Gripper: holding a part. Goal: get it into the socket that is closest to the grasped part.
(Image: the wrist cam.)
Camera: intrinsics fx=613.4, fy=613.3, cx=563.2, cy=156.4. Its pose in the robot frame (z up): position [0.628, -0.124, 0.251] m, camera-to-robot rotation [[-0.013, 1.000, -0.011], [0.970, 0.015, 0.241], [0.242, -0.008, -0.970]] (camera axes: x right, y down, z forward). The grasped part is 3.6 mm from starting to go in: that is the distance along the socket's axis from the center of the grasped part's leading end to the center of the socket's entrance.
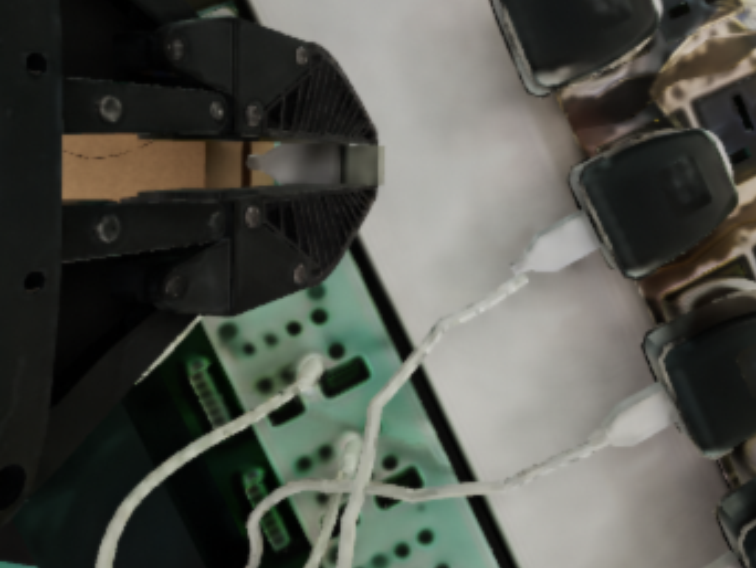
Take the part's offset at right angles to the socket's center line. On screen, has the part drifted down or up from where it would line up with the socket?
Up
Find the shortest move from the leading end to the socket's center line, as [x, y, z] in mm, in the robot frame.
[1.8, 0.0, -9.4]
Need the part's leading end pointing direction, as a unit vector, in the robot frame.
[-0.01, -0.93, -0.37]
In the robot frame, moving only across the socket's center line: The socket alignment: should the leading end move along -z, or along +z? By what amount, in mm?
Unclear from this view: somewhere between 15.0 mm -z and 3.0 mm -z. I'd look again from closer, or from another side.
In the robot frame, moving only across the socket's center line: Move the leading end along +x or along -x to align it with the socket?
+x
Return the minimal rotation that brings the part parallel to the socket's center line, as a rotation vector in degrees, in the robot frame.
[-22, 0, 1]
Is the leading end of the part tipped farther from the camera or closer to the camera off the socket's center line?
Farther
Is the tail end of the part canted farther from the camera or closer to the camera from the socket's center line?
Closer
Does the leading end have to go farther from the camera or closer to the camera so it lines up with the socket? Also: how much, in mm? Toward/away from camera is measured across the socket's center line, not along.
Can't tell exactly from this view: somewhere between 6.0 mm farther and 18.0 mm farther. A closer look or another angle would help.
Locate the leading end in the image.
(251, 162)
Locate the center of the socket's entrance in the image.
(246, 167)
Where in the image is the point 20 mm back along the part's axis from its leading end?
(310, 163)
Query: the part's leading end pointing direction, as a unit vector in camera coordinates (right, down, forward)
[-0.99, -0.02, 0.14]
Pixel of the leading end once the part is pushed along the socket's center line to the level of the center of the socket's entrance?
(238, 162)
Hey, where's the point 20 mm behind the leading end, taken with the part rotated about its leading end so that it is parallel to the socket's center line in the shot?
(319, 163)
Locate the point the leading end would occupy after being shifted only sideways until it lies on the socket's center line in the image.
(258, 167)
